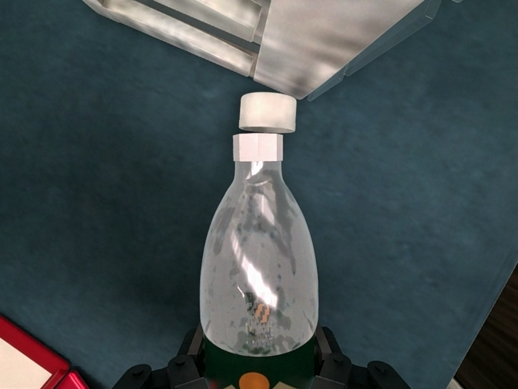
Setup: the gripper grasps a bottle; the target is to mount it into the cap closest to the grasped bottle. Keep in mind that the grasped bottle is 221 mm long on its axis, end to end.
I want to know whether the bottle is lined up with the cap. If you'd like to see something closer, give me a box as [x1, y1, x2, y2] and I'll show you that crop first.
[140, 80, 390, 330]
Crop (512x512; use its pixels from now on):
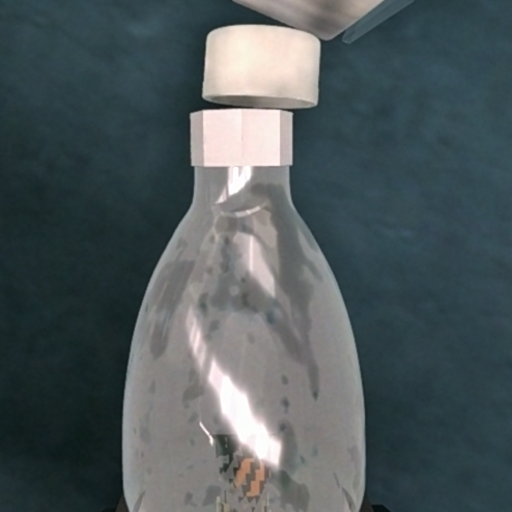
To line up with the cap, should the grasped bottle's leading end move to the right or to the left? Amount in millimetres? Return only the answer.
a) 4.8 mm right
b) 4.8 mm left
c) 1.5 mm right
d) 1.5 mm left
a
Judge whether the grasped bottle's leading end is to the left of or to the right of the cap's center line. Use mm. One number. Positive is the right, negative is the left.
-4.8
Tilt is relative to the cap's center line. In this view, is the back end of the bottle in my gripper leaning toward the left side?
No
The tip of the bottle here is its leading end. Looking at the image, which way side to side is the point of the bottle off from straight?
Left
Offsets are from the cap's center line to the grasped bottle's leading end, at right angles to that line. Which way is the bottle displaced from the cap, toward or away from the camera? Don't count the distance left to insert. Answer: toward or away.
toward
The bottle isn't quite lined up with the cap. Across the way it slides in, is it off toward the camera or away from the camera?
toward
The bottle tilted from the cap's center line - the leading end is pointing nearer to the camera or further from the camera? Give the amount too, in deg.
Nearer, 1 degree
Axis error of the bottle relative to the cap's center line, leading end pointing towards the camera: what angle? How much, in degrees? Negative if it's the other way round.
1
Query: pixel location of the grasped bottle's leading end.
(241, 112)
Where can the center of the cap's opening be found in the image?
(259, 101)
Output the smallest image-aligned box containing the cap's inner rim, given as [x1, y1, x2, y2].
[209, 95, 309, 107]
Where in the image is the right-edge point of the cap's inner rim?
(309, 105)
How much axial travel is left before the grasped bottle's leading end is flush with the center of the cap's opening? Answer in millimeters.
4.2 mm
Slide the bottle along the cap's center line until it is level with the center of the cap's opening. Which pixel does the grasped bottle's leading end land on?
(242, 96)
